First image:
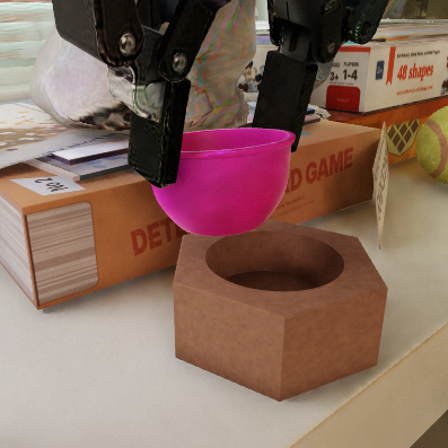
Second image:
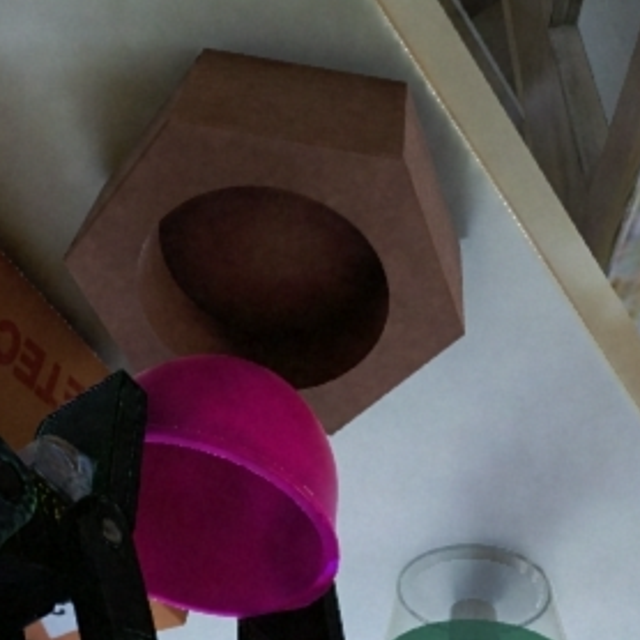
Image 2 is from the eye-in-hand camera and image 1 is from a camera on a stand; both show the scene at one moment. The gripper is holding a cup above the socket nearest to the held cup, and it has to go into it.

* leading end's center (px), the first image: (221, 223)
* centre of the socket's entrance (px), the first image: (273, 257)
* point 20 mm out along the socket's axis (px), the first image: (275, 211)
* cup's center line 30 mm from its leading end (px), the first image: (217, 150)
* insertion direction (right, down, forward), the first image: [0.03, 0.93, 0.36]
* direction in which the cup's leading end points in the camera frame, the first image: [0.08, 0.96, 0.28]
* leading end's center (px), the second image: (232, 408)
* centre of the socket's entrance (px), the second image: (260, 298)
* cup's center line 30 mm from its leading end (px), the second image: (195, 516)
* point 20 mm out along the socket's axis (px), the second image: (246, 357)
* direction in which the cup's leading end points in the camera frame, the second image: [0.24, -0.68, 0.70]
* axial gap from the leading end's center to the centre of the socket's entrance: 14 mm
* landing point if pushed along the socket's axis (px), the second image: (242, 367)
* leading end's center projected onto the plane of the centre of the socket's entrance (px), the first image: (221, 254)

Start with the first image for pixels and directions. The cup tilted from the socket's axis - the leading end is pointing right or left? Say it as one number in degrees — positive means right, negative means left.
4

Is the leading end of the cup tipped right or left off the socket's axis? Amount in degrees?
right, 4°

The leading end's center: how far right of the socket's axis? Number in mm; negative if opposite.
-21

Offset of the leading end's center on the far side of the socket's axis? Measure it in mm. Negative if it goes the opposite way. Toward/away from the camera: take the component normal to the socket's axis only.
1

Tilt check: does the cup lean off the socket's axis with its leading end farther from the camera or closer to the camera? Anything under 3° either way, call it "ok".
closer

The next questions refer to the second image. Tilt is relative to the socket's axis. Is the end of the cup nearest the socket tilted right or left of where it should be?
right

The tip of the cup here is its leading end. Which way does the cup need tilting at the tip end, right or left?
Left
